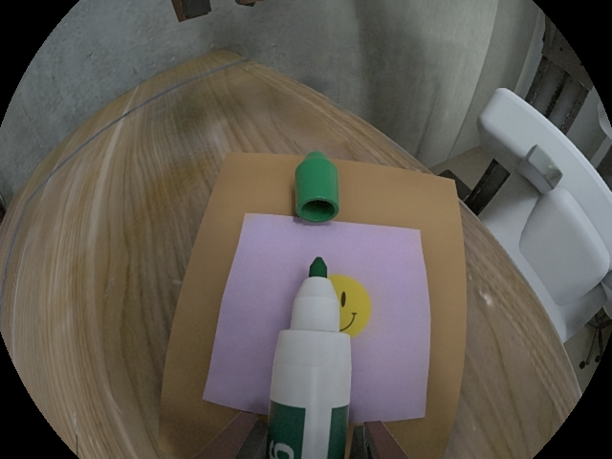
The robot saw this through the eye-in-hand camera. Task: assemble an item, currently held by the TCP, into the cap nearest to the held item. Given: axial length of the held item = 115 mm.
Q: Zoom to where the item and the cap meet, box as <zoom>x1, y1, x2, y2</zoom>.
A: <zoom>100, 70, 430, 400</zoom>
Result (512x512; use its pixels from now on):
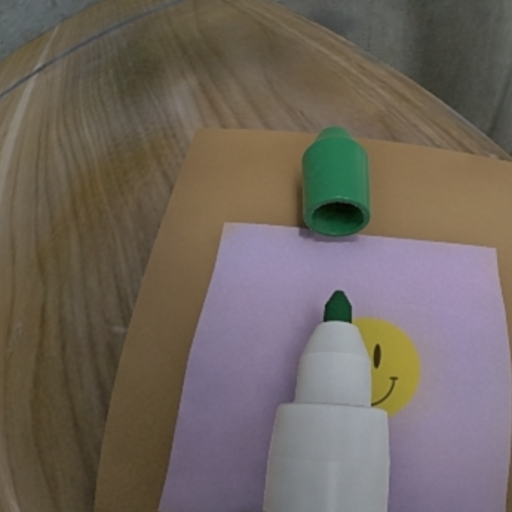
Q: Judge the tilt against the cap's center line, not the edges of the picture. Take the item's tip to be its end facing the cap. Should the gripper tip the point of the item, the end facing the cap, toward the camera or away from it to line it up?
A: Toward the camera
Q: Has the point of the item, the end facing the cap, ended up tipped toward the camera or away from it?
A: Away from it
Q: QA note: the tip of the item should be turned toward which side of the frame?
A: Left
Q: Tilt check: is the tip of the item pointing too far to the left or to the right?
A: right
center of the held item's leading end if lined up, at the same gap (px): [340, 309]
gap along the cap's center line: 2.25 cm
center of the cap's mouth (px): [337, 219]
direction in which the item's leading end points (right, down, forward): [0.07, -0.83, 0.56]
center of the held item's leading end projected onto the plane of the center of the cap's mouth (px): [336, 194]
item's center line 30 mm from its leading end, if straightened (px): [341, 466]
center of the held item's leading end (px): [339, 291]
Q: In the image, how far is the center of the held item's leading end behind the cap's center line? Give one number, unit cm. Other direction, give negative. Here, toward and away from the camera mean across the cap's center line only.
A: -0.91
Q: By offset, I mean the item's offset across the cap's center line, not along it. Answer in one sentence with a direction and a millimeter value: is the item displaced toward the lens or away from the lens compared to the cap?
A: It is displaced 9.1 mm toward the lens.
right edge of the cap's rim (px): [363, 218]
